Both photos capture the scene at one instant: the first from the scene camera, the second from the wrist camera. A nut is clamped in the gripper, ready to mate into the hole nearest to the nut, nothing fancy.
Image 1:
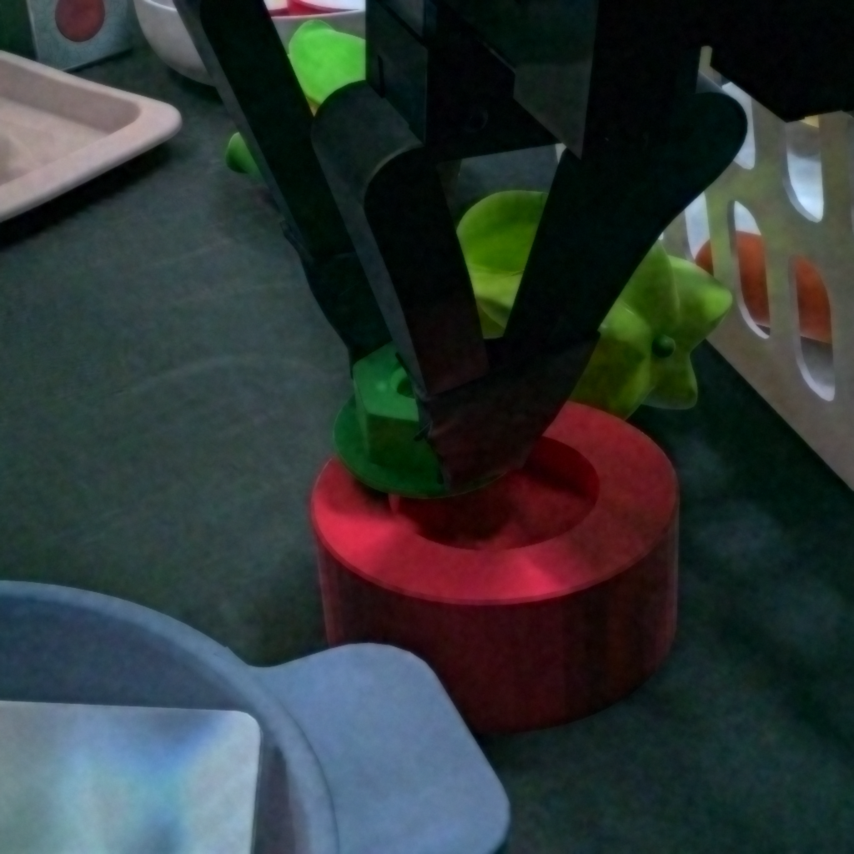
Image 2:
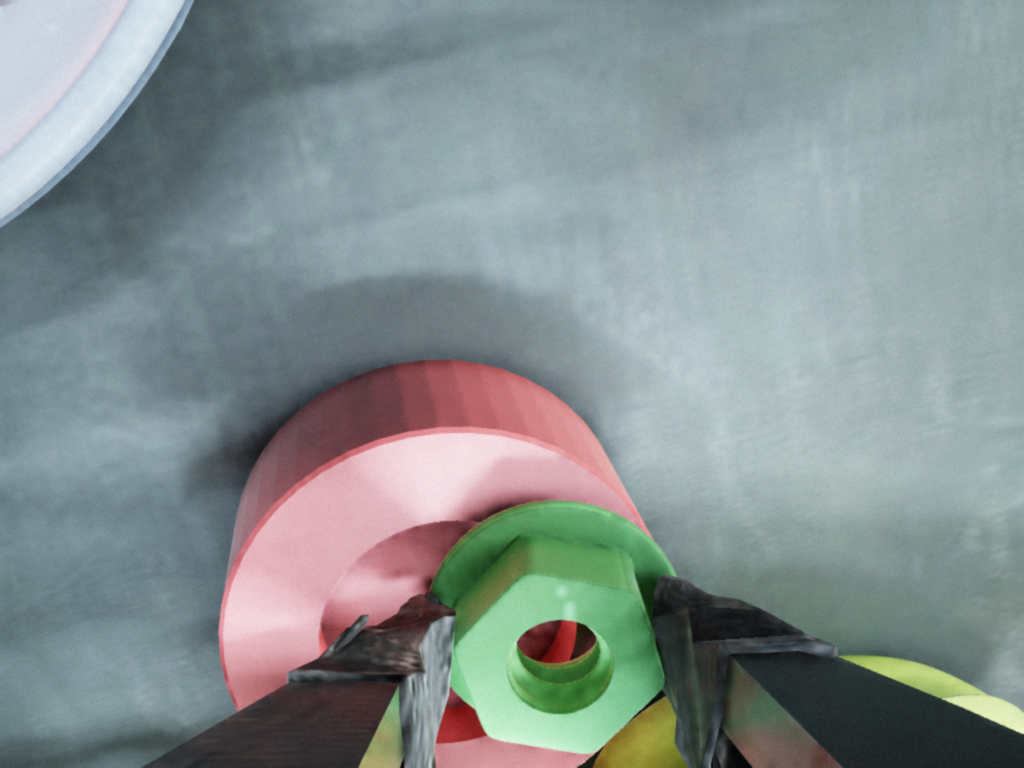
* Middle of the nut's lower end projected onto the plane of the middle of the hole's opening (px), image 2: [548, 597]
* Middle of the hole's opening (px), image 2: [449, 636]
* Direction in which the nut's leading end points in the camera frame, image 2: [-0.02, -0.30, 0.95]
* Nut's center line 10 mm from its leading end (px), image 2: [558, 654]
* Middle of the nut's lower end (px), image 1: [432, 434]
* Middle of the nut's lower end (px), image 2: [554, 615]
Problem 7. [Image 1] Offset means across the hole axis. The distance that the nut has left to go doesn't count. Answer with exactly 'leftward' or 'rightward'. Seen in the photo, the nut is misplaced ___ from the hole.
leftward
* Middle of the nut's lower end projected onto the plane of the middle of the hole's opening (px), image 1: [434, 456]
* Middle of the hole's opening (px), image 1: [493, 487]
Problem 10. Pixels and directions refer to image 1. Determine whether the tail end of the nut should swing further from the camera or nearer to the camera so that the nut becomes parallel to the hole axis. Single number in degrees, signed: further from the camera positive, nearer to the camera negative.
8.0
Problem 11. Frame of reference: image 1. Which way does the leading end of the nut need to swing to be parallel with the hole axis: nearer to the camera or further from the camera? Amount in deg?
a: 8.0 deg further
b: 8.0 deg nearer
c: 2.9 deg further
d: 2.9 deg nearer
b
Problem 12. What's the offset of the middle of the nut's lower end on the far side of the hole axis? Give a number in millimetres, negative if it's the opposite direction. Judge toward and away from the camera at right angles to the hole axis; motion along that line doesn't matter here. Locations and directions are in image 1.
10.8
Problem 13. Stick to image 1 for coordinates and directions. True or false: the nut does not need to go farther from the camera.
True
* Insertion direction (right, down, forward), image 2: [-0.15, -0.35, 0.93]
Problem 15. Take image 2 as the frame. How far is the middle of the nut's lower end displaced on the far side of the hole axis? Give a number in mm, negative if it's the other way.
-2.0
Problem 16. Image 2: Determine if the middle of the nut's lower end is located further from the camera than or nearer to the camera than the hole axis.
Nearer
